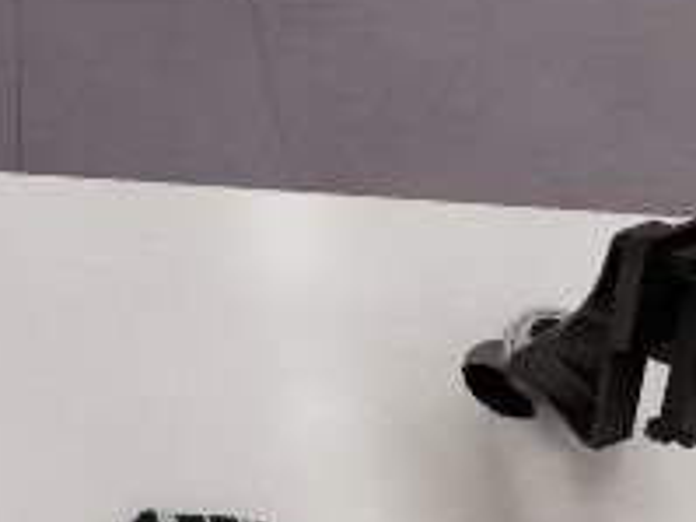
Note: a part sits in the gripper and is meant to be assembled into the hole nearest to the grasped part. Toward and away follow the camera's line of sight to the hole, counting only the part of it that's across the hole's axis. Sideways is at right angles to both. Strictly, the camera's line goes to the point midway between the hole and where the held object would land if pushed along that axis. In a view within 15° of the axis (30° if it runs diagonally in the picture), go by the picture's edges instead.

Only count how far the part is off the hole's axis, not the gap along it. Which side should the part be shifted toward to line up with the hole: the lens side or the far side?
the lens side
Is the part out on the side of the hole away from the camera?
Yes
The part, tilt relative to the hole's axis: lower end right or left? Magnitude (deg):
Left, 7°
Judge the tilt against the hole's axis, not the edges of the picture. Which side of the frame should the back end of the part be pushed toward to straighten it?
Left
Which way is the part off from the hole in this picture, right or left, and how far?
Right, 8.2 mm
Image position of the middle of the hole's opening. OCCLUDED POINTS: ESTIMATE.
(509, 378)
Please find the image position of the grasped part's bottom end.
(543, 366)
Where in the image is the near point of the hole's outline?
(483, 405)
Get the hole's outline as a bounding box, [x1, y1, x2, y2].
[462, 339, 558, 418]
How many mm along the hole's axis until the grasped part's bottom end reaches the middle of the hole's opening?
Can't tell exactly at this size: about 0 to 40 mm. A closer look would settle it.
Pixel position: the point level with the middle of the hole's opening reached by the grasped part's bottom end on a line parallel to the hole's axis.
(537, 371)
